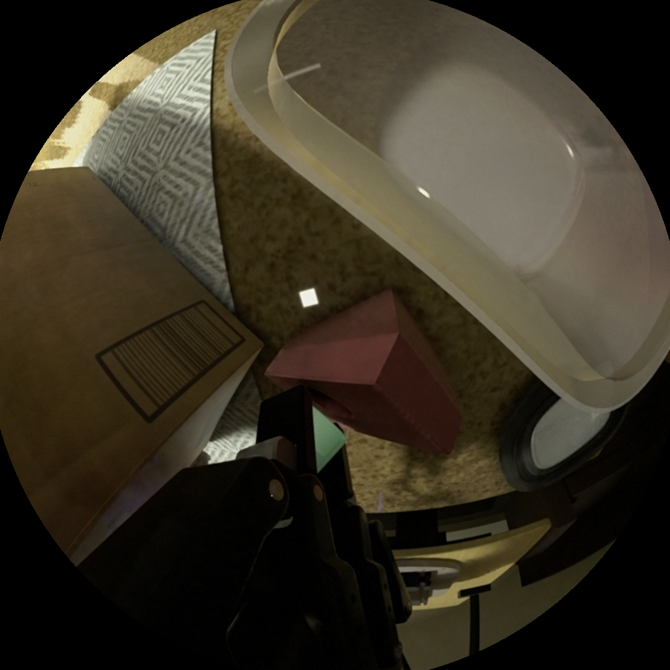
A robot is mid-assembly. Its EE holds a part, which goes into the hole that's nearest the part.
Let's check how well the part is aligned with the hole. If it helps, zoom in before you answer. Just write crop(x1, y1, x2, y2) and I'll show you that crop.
crop(280, 370, 390, 480)
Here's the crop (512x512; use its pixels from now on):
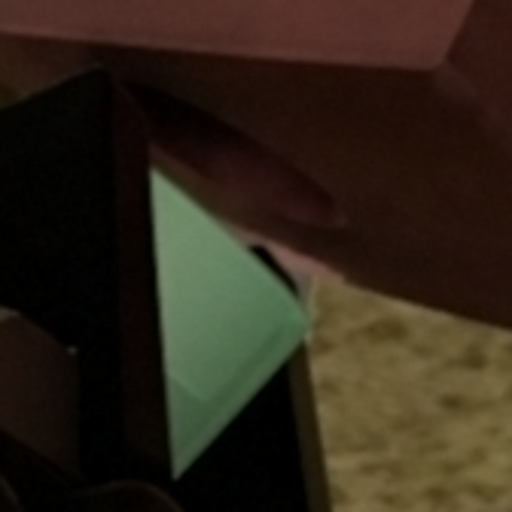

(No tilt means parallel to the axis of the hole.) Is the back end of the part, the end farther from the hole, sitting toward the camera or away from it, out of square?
Away from it

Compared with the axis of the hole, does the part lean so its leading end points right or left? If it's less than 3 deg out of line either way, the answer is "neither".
Right

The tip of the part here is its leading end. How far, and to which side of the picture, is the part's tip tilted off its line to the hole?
12° to the right

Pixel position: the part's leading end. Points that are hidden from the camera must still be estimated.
(214, 238)

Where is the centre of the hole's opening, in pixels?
(219, 156)

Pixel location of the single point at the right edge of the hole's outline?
(343, 225)

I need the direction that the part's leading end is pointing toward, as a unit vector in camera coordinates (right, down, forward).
[0.66, -0.65, 0.38]

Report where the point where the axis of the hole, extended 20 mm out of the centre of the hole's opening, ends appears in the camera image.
(108, 339)

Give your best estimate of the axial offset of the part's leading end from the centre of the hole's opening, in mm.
7.0 mm

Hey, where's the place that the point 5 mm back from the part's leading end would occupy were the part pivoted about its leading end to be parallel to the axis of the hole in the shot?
(186, 284)

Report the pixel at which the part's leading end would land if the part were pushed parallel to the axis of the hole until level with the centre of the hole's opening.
(251, 174)
